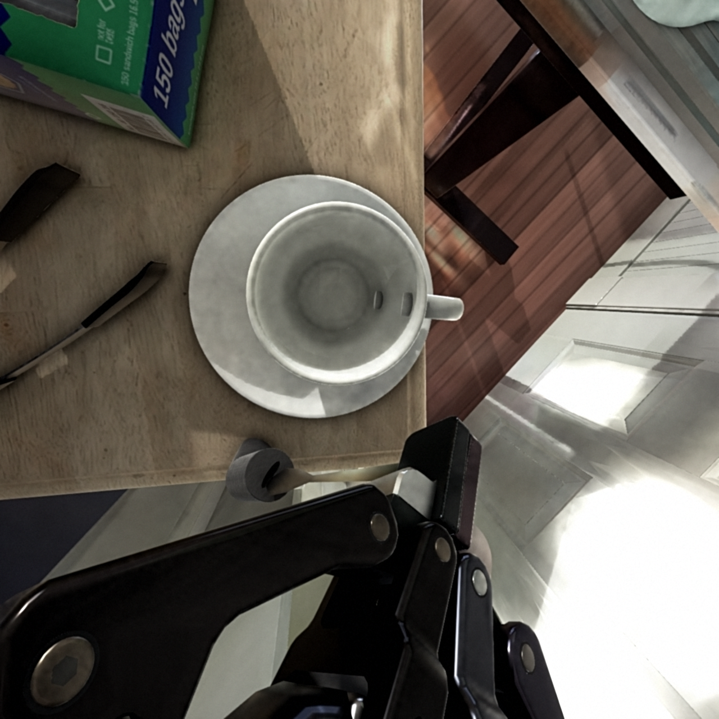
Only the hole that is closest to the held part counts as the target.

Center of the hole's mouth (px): (270, 474)
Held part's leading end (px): (269, 482)
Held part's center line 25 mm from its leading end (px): (283, 481)
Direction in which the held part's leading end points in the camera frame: [-0.53, 0.29, 0.80]
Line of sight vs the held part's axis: 19 degrees
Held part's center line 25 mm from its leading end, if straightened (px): (284, 480)
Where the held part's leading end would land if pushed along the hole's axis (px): (266, 482)
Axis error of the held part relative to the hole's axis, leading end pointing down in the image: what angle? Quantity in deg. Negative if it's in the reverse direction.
0
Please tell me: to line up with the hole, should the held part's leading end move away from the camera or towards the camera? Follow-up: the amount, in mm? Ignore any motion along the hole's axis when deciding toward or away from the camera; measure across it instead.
2.9 mm away
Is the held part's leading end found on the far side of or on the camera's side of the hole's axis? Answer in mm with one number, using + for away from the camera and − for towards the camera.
-2.9
